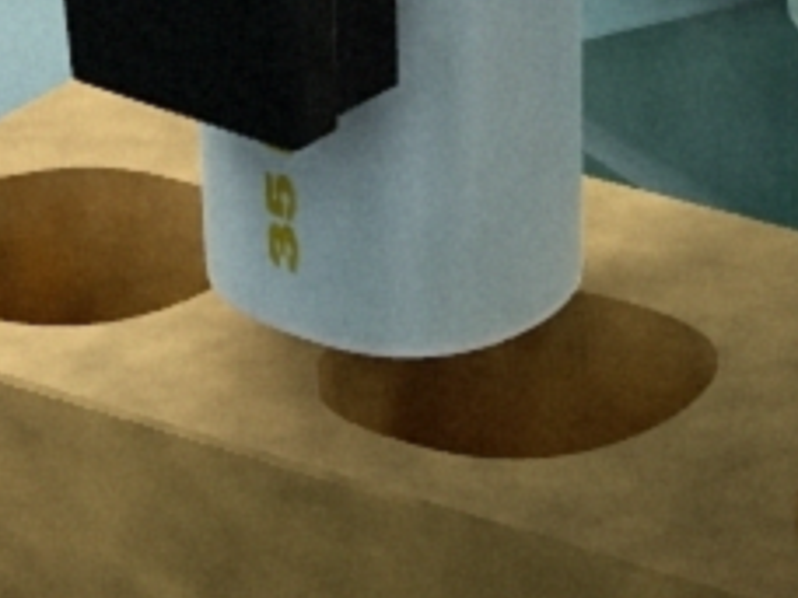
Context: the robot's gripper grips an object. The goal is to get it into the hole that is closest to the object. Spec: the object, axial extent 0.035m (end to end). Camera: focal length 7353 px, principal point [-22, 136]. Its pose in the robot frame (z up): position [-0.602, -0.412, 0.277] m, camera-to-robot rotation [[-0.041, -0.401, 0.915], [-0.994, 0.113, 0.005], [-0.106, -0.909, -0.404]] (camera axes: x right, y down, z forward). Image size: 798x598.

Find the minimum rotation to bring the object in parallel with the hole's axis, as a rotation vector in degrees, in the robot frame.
[-3, 2, 0]

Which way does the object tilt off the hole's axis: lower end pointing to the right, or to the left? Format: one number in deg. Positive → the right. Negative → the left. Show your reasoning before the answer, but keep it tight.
Lower end at [390, 278]
10 mm back along its center line: [386, 163]
If it were straight, that would be at [379, 162]
The difference has a component of 6.9 px to the right
At about 12.91 px/mm, that's 6.9 / 12.91 = 0.5 mm
Its upper end leans asin(0.5 / 10) = 3° that way, so its lower end points to the left
Answer: -3

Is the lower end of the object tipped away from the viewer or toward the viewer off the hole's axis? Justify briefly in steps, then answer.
Lower end at [390, 278]
10 mm back along its center line: [386, 163]
If it were straight, that would be at [379, 162]
The difference has a component of 1.8 px toward the viewer
At about 5.31 px/mm, that's 1.8 / 5.31 = 0.3 mm
Its upper end leans asin(0.3 / 10) = 2° that way, so its lower end points away from the viewer
Answer: away

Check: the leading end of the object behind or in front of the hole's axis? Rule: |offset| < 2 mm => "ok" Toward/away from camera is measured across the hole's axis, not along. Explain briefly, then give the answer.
Lower end at [390, 278], hole at [512, 369]
Gap along the axis ≈ 7.0 mm
Pushed straight in, it lands at [397, 359]
Its miss has a component of 20.2 px away from the viewer
Scale that way ≈ 5.59 px/mm
Offset = 20.2 / 5.59 = 3.6 mm
Answer: behind

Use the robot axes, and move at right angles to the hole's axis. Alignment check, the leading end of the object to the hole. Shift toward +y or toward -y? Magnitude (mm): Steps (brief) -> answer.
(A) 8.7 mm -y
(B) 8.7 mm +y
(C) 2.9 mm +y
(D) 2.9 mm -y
Move to the right ≈ 8.9 mm, along [-0.06, -1.00, 0.00]
Move away from the viewer ≈ -3.6 mm, along [1.00, -0.06, 0.00]
y: 8.9 × -1.0 + -3.6 × -0.06 = -8.7 mm
Answer: A

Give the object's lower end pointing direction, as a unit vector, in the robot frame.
[0.04, 0.05, -1.00]
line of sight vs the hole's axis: 64°
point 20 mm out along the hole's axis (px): [492, 136]
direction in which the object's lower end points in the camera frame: [0.05, 0.90, 0.44]
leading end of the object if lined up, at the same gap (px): [505, 288]
